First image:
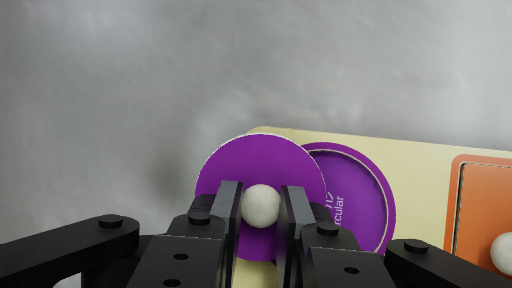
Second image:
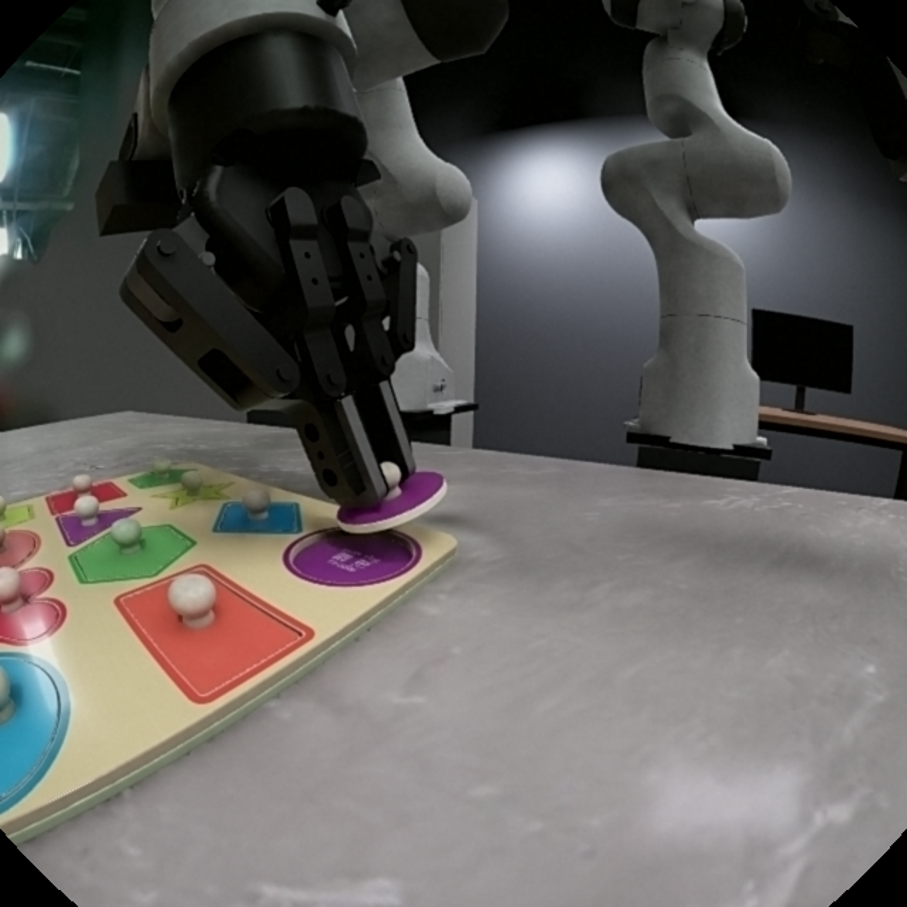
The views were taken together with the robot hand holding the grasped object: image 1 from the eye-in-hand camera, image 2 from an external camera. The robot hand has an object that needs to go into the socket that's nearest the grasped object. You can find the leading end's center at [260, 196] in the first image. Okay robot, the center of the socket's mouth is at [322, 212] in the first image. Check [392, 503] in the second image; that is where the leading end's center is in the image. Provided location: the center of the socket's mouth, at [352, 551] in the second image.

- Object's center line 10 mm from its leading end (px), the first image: [260, 205]
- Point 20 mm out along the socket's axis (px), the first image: [318, 216]
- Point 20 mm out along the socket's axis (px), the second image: [348, 497]
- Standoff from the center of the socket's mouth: 13.0 mm
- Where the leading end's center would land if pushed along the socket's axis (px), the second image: [393, 535]
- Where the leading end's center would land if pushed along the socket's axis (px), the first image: [267, 195]
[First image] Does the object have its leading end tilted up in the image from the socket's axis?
Yes
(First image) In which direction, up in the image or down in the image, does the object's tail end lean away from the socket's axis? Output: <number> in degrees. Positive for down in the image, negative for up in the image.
15
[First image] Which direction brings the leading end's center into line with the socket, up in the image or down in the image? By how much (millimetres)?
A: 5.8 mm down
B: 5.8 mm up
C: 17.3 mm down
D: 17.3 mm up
A
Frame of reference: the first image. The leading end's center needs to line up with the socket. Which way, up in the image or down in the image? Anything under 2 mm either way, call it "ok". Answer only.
Down
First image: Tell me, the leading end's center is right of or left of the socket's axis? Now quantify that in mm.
19.2 mm left
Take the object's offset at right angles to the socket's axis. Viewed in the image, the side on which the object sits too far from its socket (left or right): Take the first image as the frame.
Left
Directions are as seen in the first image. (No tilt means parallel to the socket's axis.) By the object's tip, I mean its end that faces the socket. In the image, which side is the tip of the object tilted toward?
Left
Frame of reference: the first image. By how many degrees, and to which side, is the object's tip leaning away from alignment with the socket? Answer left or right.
11 degrees, left
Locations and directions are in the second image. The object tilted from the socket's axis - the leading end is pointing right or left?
Right
